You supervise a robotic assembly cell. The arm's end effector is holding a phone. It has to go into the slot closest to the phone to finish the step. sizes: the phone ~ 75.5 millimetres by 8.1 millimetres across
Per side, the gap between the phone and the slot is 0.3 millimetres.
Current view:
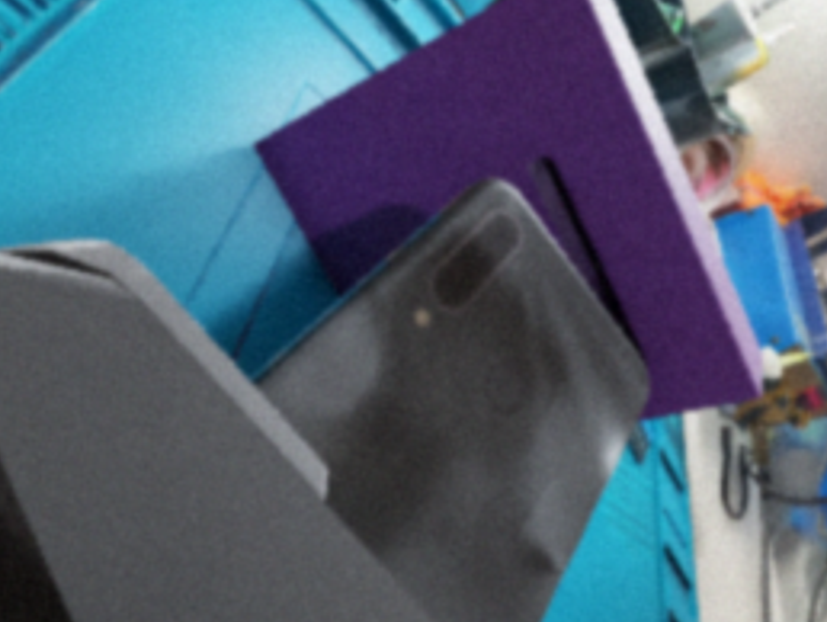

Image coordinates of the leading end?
(574, 279)
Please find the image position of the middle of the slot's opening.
(589, 269)
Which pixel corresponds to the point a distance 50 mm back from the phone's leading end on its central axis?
(475, 415)
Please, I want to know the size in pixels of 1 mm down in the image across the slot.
2.9
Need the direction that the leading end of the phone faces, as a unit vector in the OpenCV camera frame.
[0.47, -0.54, 0.70]
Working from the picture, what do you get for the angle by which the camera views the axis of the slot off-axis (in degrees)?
29°
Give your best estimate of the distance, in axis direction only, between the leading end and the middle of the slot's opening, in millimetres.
23.6 mm
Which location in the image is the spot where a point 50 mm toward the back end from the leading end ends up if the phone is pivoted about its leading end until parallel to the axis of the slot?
(505, 383)
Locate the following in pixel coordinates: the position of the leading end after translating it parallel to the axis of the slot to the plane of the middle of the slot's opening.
(596, 247)
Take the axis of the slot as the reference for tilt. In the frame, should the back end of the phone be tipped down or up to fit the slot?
up
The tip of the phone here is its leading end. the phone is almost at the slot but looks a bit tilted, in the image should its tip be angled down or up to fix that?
its tip should be angled down.
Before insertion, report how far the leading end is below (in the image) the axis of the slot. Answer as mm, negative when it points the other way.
-7.9
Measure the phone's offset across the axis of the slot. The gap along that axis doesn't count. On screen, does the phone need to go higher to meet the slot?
No
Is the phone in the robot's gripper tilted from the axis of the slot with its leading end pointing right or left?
Right
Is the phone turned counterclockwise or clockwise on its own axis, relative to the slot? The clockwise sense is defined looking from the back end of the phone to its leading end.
Counterclockwise
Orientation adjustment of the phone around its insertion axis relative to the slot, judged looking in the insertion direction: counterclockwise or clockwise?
clockwise
